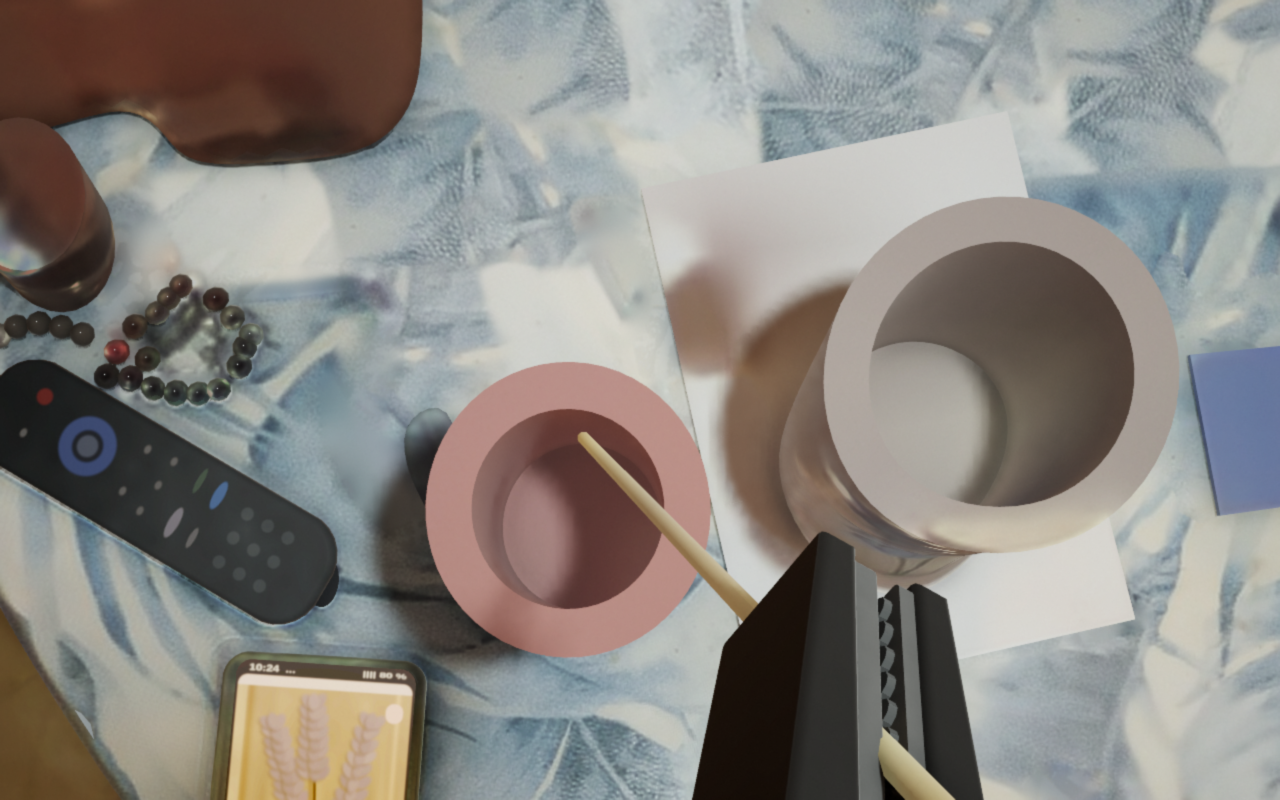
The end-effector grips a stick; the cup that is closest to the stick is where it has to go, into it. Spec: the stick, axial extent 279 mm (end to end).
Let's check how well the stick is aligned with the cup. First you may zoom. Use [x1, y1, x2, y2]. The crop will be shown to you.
[280, 60, 830, 610]
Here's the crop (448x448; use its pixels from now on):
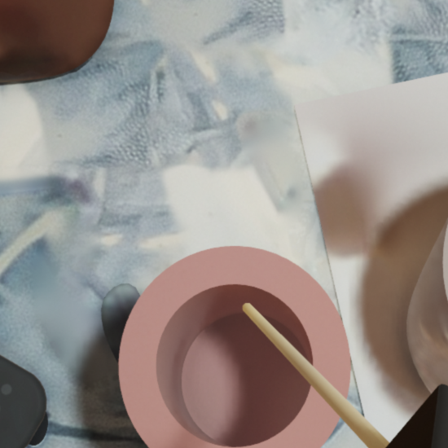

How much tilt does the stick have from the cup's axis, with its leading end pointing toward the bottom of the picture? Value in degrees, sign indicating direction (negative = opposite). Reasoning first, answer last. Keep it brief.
Leading end at (247, 307)
50 mm back along its center line: (268, 329)
If it were straight, that would be at (239, 294)
The difference has a component of 35.0 px toward the bottom of the picture
At about 3.59 px/mm, that's 35.0 / 3.59 = 9.7 mm
Its rear end leans asin(9.7 / 50) = 11° that way, so its leading end points toward the top of the picture
Answer: -11

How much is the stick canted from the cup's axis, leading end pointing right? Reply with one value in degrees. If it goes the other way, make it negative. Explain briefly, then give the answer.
Leading end at (247, 307)
50 mm back along its center line: (268, 329)
If it were straight, that would be at (239, 294)
The difference has a component of 28.3 px right
At about 3.6 px/mm, that's 28.3 / 3.6 = 7.9 mm
Its rear end leans asin(7.9 / 50) = 9° that way, so its leading end points left
Answer: -9

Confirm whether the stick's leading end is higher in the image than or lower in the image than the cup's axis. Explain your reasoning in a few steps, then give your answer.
Leading end at (247, 307), cup at (235, 365)
Gap along the axis ≈ 21.9 mm
Pushed straight in, it lands at (250, 312)
Its miss has a component of 52.3 px toward the top of the picture
Scale that way ≈ 2.97 px/mm
Offset = 52.3 / 2.97 = 17.6 mm
Answer: higher

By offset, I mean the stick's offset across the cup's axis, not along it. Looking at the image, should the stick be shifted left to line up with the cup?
Yes

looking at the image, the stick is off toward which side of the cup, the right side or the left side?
the right side
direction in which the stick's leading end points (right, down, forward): [-0.15, -0.10, 0.98]
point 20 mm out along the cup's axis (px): (231, 363)
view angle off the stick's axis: 10°
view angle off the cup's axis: 3°
